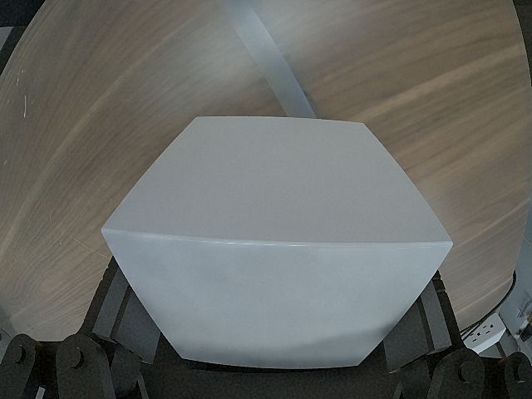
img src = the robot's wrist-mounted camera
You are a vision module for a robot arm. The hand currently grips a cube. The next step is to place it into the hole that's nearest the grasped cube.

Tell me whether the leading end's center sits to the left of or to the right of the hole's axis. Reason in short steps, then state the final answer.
Leading end at (272, 295), hole at (270, 305)
Gap along the axis ≈ 7.9 mm
Pushed straight in, it lands at (272, 306)
Its miss has a component of 2.4 px right
Scale that way ≈ 2.22 px/mm
Offset = 2.4 / 2.22 = 1.1 mm
Answer: right

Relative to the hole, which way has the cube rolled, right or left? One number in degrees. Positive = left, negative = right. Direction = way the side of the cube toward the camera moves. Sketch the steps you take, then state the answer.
Across its leading end, its midline runs from (198, 290) to (347, 296)
Matched to the hole, that would run from (197, 293) to (346, 292)
So it's rolled about 3° left
Answer: 3

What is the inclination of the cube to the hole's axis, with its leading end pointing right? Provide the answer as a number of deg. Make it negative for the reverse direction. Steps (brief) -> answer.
Leading end at (272, 295)
50 mm back along its center line: (278, 201)
If it were straight, that would be at (276, 193)
The difference has a component of 1.7 px right
At about 3.34 px/mm, that's 1.7 / 3.34 = 0.5 mm
Its back end leans asin(0.5 / 50) = 1° that way, so its leading end points left
Answer: -1

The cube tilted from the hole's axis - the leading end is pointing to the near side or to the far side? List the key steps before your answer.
Leading end at (272, 295)
50 mm back along its center line: (278, 201)
If it were straight, that would be at (276, 193)
The difference has a component of 7.2 px to the near side
At about 1.66 px/mm, that's 7.2 / 1.66 = 4.3 mm
Its back end leans asin(4.3 / 50) = 5° that way, so its leading end points to the far side
Answer: far side

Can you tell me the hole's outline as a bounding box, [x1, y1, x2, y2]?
[184, 255, 356, 367]

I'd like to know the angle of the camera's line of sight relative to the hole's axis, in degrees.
36°

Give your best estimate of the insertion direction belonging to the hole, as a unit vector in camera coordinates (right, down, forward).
[0.00, 0.86, 0.51]

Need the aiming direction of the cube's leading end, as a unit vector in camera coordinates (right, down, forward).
[-0.01, 0.81, 0.58]

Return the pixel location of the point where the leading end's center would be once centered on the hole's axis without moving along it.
(270, 294)
